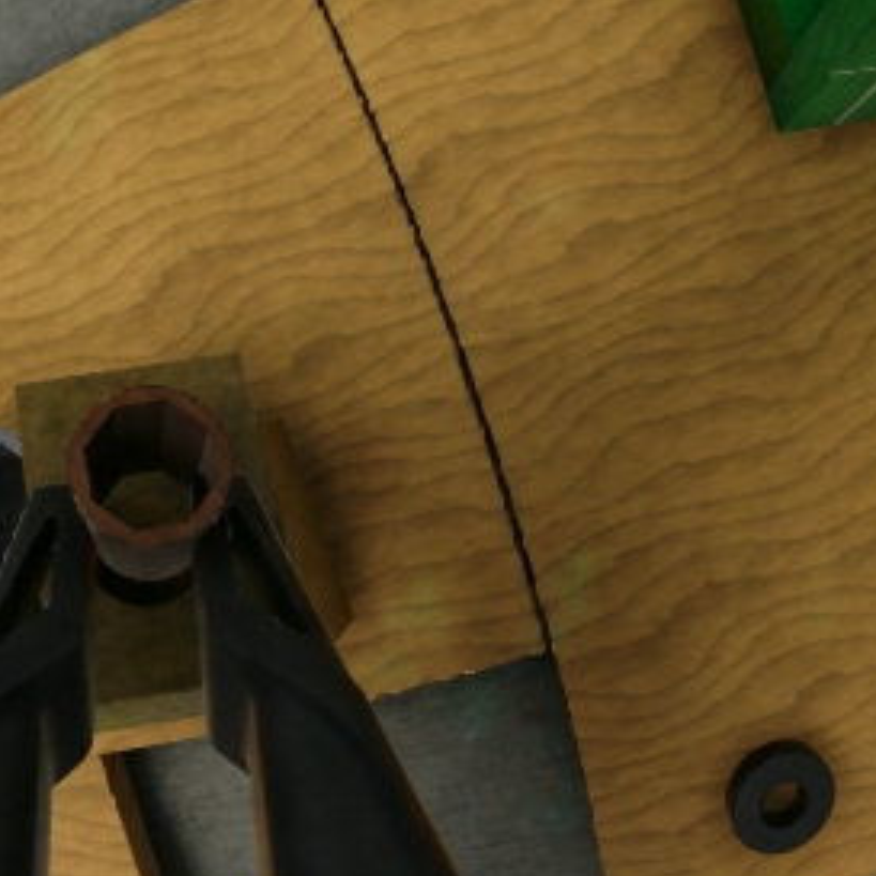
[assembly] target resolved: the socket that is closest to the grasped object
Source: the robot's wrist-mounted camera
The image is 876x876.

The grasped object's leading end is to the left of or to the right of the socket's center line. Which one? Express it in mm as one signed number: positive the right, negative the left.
0.4
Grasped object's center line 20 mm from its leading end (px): (150, 486)
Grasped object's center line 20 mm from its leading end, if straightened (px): (151, 447)
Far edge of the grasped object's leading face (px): (150, 458)
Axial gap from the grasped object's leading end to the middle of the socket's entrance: 16.4 mm

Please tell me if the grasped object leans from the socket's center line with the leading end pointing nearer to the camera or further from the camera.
Further

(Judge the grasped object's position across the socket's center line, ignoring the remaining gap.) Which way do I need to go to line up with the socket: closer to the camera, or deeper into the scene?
Deeper into the scene.

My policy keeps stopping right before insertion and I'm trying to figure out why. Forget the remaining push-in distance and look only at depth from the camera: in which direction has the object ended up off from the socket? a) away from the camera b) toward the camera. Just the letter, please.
b
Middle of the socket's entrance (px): (145, 549)
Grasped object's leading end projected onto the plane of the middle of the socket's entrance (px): (148, 562)
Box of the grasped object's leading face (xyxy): [87, 459, 211, 580]
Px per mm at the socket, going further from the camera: 6.8
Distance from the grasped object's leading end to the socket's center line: 2.0 mm
